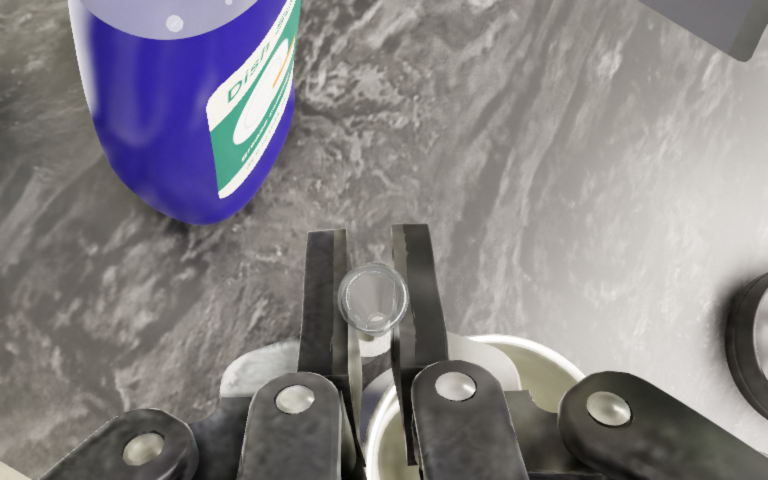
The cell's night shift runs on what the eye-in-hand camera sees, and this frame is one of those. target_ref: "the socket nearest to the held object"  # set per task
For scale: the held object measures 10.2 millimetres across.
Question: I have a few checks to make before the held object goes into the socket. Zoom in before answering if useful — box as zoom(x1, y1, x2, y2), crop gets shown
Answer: zoom(320, 290, 420, 390)
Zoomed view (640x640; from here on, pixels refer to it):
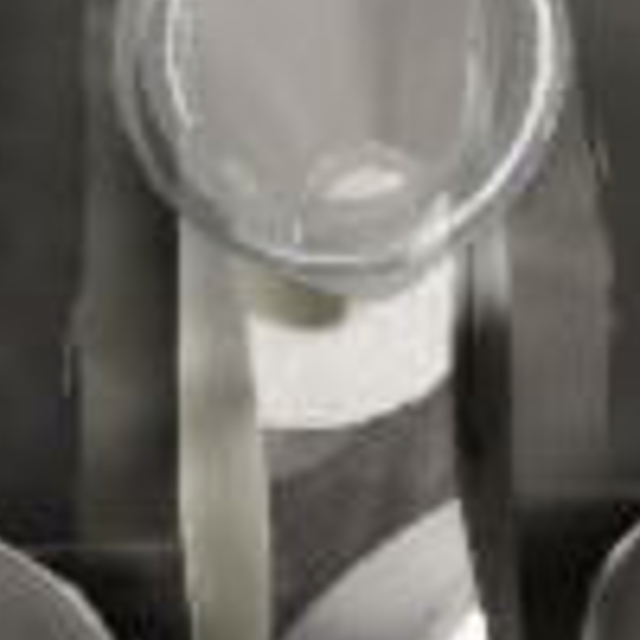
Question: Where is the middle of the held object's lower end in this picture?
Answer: [369, 221]
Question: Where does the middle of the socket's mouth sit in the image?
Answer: [307, 228]
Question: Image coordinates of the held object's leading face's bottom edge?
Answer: [369, 302]
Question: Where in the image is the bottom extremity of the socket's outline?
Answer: [306, 332]
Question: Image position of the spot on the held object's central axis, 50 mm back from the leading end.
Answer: [366, 204]
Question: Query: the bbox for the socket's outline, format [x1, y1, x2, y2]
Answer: [205, 127, 408, 331]
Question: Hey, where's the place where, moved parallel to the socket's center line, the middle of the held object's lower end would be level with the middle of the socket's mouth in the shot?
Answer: [359, 231]
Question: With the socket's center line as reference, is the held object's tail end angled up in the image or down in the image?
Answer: Down
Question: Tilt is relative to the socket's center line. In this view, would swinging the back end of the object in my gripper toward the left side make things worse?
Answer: Yes
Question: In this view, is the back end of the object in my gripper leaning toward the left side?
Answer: Yes
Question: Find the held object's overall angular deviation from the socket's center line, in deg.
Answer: 11 degrees
